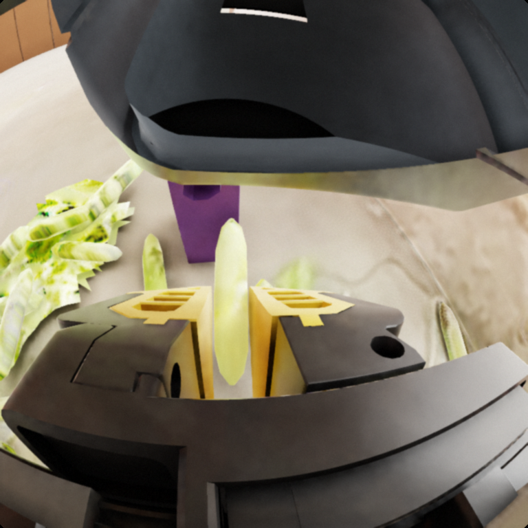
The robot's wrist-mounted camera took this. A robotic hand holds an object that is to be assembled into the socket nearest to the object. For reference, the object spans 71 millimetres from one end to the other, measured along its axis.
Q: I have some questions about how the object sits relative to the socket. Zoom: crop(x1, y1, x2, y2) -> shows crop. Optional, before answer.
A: crop(120, 140, 340, 360)
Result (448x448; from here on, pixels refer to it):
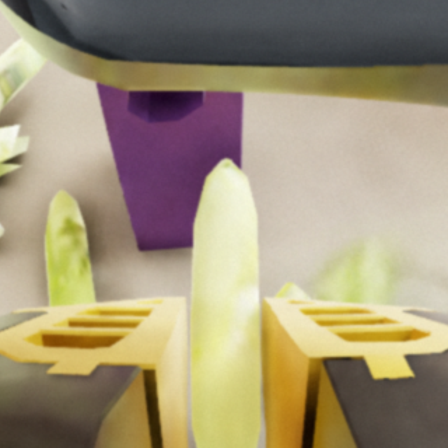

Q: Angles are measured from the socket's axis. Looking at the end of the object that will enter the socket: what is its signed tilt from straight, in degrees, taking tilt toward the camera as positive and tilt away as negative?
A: 14°

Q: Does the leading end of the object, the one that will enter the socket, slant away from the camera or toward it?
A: toward
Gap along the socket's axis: 7.1 mm
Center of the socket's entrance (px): (166, 96)

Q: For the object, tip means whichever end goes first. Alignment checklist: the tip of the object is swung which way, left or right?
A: right

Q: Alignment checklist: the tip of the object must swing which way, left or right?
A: left

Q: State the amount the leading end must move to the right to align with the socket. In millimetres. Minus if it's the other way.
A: -12.3

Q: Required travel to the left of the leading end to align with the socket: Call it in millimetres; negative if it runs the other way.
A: 12.3
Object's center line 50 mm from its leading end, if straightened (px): (251, 378)
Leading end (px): (226, 160)

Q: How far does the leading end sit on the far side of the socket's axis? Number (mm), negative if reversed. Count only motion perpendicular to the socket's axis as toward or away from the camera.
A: 13.7
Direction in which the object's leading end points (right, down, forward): [-0.03, -0.95, 0.30]
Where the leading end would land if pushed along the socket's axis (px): (223, 137)
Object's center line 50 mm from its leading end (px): (225, 392)
